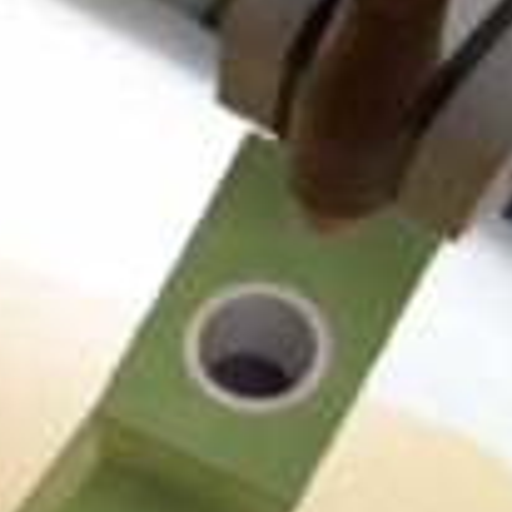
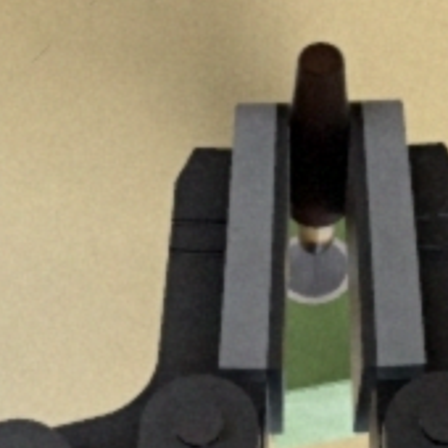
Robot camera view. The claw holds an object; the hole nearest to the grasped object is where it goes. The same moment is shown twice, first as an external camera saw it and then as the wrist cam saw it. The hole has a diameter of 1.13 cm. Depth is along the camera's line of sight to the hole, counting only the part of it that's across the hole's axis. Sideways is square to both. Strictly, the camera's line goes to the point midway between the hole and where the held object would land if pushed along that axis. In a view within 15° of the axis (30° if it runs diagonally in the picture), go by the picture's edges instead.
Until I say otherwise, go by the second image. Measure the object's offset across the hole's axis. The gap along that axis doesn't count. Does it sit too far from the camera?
No.
